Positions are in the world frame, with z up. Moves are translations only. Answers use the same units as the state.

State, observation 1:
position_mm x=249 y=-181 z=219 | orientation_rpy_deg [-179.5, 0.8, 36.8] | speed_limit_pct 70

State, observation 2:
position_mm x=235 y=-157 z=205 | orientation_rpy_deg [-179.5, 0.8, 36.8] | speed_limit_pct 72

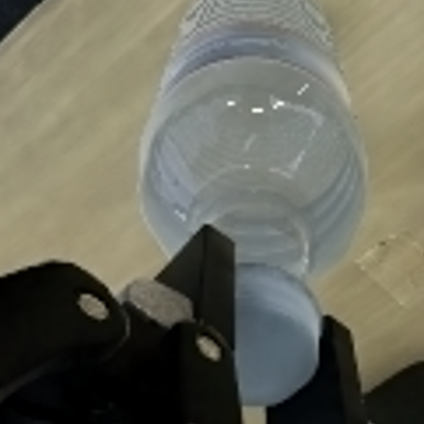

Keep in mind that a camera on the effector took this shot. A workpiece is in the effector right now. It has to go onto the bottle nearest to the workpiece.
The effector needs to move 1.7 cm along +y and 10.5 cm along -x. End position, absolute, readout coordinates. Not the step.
x=130 y=-140 z=205
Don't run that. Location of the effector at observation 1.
x=249 y=-181 z=219
